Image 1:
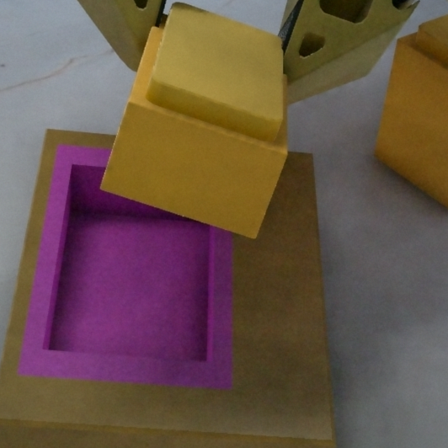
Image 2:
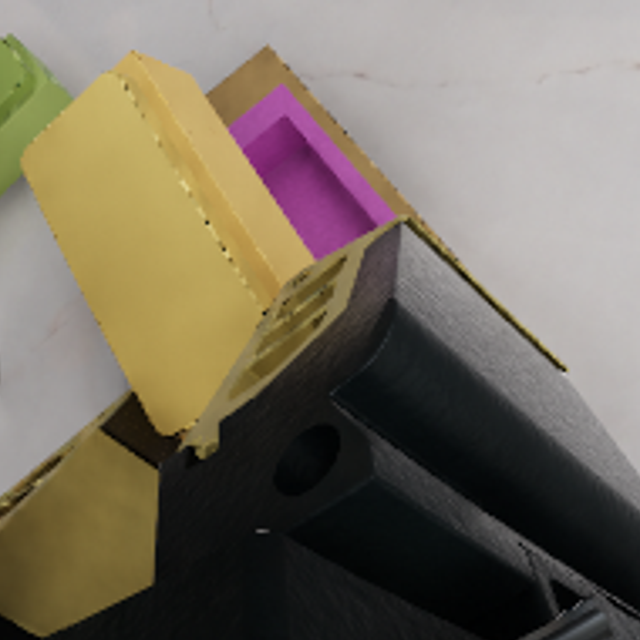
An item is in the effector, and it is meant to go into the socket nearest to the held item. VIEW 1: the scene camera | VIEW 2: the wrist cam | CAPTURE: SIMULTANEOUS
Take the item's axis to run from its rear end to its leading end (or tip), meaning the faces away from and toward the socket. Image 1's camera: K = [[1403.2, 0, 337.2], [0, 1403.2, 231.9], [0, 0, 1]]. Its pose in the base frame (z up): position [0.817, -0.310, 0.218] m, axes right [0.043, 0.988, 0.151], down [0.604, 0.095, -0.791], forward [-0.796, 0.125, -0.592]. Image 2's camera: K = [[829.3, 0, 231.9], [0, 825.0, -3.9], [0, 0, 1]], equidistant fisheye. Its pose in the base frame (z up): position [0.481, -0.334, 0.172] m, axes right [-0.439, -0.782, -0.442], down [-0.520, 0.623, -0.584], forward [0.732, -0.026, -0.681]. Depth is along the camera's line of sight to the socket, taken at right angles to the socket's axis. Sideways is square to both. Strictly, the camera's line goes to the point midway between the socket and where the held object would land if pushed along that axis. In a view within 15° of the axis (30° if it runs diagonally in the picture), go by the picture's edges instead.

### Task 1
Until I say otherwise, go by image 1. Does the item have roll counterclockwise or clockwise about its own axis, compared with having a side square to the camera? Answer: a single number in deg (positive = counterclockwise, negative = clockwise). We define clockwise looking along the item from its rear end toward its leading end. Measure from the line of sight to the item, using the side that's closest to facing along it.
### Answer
3
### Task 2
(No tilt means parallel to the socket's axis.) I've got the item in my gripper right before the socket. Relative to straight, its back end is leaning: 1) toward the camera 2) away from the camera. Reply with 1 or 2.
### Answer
2
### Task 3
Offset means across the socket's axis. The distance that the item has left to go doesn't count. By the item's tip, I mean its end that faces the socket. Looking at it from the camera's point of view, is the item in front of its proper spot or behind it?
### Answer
behind
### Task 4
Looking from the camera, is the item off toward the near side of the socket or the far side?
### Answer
Far side
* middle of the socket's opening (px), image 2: (299,261)
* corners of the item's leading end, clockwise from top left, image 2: (83,174), (191,74), (377,349), (236,446)
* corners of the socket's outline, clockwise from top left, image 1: (71,164), (215,177), (212,361), (42,349)
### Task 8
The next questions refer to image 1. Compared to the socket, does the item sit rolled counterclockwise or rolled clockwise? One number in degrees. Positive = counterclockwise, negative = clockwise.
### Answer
-5
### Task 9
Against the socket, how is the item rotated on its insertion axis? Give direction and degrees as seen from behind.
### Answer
Clockwise 5°
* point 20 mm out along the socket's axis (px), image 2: (259,226)
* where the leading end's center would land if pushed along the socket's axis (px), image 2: (271,297)
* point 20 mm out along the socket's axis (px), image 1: (142,182)
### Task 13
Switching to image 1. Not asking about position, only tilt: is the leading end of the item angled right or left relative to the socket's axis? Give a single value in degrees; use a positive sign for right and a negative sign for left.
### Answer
-12
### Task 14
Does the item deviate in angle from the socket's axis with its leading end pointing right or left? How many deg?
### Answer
left, 12°
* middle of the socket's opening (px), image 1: (136,255)
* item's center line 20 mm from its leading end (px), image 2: (147,247)
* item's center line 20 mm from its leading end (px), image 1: (217,72)
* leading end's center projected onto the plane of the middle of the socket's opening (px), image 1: (178,251)
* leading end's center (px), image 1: (188,155)
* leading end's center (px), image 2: (212,254)
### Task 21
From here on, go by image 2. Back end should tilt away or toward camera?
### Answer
away
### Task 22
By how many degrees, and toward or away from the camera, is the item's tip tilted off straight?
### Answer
8 degrees, away from the camera.
